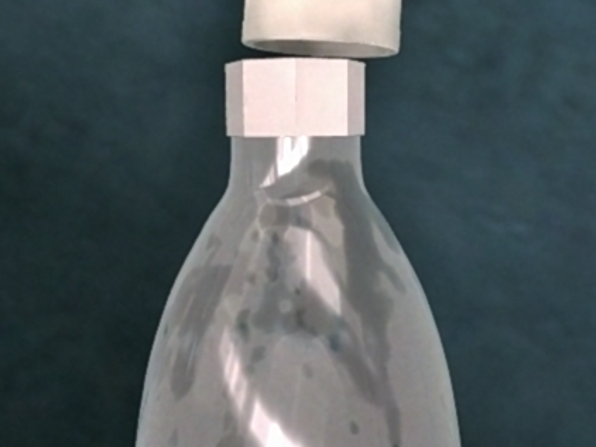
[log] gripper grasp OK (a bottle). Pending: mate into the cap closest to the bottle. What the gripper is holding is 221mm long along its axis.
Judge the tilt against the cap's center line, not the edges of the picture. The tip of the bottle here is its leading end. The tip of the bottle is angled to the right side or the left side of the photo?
It is angled to the left side.
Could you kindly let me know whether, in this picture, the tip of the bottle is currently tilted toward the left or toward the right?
The tip is tilted toward the left.
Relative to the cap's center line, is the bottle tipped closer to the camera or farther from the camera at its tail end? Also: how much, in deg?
Farther, 1 deg
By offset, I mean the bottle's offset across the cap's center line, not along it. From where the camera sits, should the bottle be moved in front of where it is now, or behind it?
behind
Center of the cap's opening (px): (320, 48)
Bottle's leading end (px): (295, 63)
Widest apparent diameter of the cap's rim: 136 px
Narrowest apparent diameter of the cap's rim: 15 px
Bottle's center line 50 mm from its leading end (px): (296, 316)
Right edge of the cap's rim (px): (388, 52)
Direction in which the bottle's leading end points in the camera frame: [-0.01, -0.99, -0.14]
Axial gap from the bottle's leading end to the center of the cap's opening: 4.2 mm
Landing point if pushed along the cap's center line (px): (296, 41)
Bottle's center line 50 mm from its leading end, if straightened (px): (279, 317)
